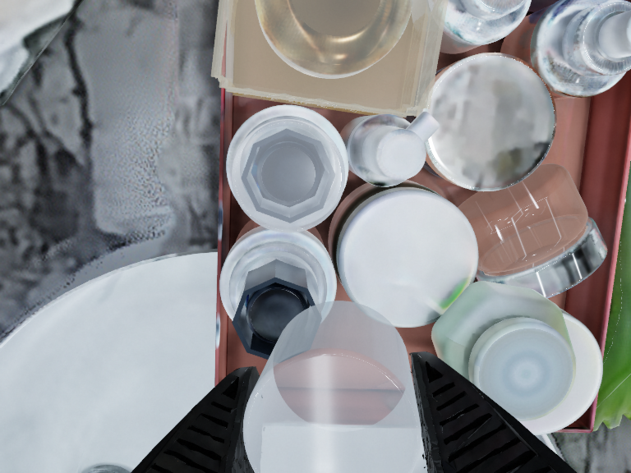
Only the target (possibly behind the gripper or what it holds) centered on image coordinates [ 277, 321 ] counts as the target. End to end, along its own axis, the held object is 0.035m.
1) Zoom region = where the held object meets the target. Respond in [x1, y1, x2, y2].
[150, 150, 470, 470]
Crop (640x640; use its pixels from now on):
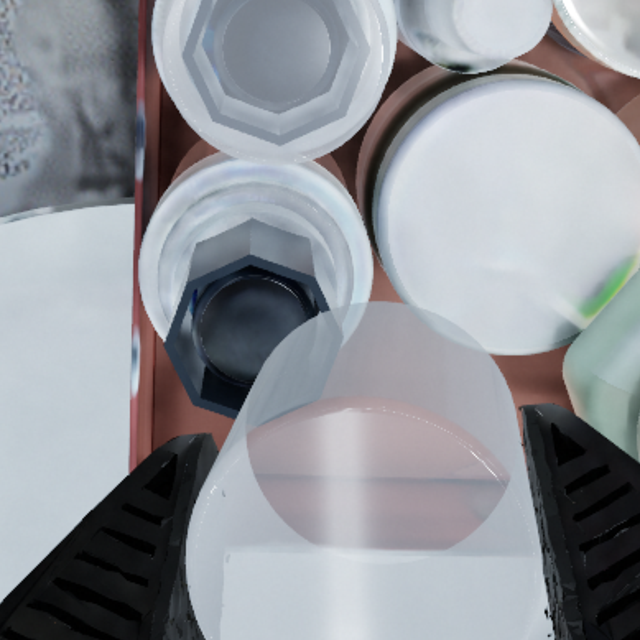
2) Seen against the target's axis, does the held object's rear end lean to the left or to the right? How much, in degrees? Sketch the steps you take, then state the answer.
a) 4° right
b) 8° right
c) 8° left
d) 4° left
Leading end at [380, 434]
30 mm back along its center line: [364, 548]
If it were straight, that would be at [410, 562]
The difference has a component of 44.3 px to the left
At about 11.01 px/mm, that's 44.3 / 11.01 = 4.0 mm
Its rear end leans asin(4.0 / 30) = 8° that way, so its leading end points to the right
Answer: c
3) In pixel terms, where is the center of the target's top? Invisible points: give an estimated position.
[254, 342]
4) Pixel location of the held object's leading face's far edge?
[391, 563]
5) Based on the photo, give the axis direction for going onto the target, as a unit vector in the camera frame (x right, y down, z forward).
[-0.05, -0.18, 0.98]
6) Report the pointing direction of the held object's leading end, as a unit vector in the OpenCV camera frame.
[0.09, -0.13, 0.99]
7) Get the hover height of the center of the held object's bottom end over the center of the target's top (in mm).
37.4 mm
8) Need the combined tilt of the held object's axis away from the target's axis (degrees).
8°
